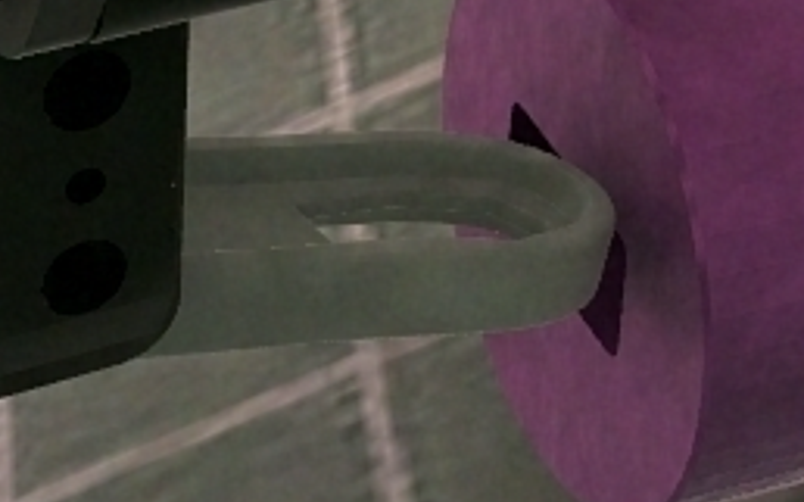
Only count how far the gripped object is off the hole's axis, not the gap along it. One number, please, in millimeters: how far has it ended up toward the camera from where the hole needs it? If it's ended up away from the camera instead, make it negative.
+9.7 mm
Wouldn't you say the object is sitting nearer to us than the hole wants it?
Yes
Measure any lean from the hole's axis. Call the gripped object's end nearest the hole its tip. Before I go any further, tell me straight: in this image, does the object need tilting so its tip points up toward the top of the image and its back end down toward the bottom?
Yes
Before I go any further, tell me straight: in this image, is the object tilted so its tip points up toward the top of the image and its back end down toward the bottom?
No
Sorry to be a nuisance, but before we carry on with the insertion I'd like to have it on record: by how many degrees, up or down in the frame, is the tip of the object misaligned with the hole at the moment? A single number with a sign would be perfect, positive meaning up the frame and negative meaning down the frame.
-7.2°
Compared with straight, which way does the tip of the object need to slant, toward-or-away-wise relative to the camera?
Toward the camera
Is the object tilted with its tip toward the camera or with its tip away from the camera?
It's tilted 13.1° with its tip away from the camera.
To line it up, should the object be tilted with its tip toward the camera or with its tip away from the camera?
Tilt it 13.1° with its tip toward the camera.
